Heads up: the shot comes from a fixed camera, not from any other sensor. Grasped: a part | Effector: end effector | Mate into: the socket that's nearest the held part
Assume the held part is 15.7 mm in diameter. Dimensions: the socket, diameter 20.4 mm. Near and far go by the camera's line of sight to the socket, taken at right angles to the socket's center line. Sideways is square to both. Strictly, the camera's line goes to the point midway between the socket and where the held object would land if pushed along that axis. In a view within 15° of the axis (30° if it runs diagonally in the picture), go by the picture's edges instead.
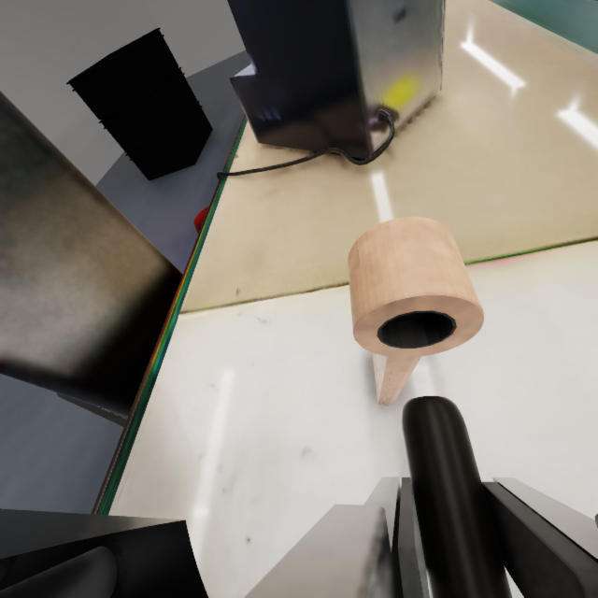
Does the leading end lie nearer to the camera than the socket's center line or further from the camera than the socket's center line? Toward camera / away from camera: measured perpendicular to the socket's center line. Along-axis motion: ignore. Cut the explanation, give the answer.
further
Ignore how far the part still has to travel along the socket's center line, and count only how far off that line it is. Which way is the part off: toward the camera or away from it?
Away from the camera, 6.6 mm.
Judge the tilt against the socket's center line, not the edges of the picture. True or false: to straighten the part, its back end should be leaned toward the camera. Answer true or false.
false
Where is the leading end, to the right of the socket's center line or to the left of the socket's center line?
left
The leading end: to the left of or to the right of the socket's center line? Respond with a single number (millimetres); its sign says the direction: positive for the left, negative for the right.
0.9
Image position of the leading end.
[427, 401]
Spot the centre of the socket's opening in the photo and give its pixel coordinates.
[415, 331]
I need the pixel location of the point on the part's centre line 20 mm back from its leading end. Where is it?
[446, 486]
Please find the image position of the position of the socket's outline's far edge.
[418, 346]
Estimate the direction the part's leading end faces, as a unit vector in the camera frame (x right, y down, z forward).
[0.06, -0.78, 0.62]
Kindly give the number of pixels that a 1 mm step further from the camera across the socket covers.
1.6
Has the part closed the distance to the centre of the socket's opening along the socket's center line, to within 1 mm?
no
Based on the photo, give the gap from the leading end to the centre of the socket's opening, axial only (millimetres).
18.5
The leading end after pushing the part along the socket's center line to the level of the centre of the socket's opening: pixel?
[414, 342]
